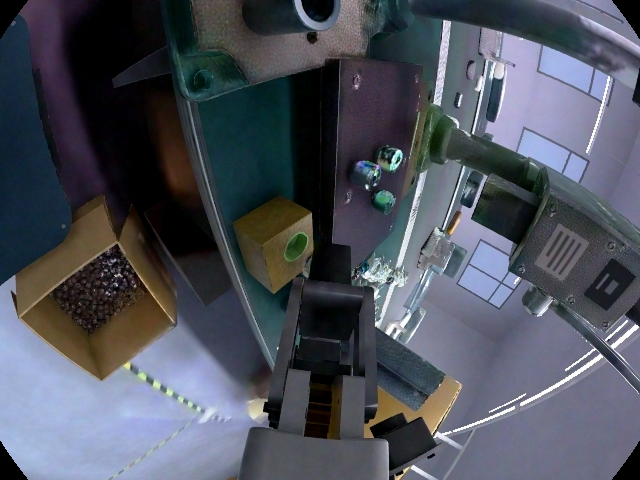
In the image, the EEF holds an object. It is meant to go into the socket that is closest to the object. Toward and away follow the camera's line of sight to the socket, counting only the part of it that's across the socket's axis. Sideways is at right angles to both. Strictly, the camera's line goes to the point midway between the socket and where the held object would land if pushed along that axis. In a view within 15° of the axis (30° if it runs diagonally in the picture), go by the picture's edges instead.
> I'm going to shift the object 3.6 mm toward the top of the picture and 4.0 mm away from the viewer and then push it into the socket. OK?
No. That move goes the wrong way. Swing the object's back end 4° toward the viewer, pivoting on its leading end. Shift the object 3.6 mm toward the top of the picture and 4.0 mm toward the viewer. Then slide it straight in.
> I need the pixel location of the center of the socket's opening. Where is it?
(296, 247)
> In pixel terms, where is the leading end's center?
(306, 260)
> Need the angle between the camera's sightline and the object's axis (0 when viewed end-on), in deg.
64°
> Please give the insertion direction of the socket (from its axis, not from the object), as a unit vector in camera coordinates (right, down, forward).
[-0.74, -0.45, 0.50]
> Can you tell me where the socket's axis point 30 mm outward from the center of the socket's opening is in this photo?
(329, 269)
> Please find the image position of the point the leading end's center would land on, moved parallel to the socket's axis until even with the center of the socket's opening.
(296, 253)
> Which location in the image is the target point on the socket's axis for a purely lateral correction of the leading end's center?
(307, 254)
